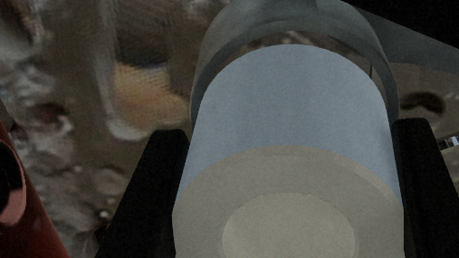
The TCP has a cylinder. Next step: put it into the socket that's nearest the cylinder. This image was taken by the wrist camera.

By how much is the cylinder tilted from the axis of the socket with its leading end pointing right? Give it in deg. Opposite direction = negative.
4
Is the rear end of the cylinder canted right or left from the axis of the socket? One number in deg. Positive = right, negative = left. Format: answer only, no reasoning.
-4
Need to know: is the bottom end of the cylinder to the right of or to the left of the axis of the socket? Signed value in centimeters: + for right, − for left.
-0.1
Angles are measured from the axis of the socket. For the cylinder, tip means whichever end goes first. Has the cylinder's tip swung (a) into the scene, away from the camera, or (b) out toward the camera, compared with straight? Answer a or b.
b
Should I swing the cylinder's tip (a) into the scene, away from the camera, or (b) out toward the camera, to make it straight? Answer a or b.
a
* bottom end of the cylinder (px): (292, 124)
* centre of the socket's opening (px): (295, 117)
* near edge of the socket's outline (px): (286, 30)
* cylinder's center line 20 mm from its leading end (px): (290, 193)
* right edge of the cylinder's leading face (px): (386, 118)
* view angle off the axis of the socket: 29 degrees
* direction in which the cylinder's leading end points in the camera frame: [0.03, -0.53, 0.85]
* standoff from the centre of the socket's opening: 0.3 cm
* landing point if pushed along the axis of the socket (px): (292, 117)
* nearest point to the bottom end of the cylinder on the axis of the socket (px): (295, 124)
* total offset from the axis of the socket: 0.1 cm
